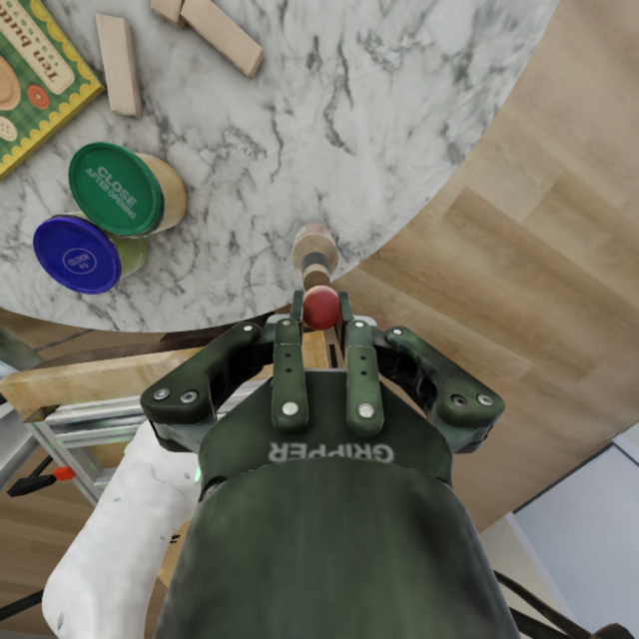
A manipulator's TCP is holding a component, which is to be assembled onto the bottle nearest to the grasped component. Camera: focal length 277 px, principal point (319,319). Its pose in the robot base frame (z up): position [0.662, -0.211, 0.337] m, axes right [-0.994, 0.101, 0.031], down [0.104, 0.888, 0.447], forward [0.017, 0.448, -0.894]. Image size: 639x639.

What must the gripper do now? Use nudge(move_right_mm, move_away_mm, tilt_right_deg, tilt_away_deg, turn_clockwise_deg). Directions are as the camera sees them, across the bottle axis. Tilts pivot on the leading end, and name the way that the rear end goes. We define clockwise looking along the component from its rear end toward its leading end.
nudge(-1.8, -2.4, -1, 9, 0)
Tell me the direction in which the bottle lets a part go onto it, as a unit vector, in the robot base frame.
[0.00, 0.00, -1.00]
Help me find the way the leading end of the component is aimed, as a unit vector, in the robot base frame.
[0.03, 0.16, -0.99]
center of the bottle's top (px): (316,283)
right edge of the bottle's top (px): (330,282)
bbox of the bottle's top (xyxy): [303, 270, 330, 296]
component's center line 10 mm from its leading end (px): (321,307)
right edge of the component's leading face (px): (339,302)
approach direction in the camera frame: [-0.03, -0.45, 0.89]
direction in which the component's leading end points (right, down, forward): [-0.04, -0.30, 0.95]
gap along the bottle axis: 34.4 mm
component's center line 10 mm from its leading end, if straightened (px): (321,310)
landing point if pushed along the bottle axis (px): (319,286)
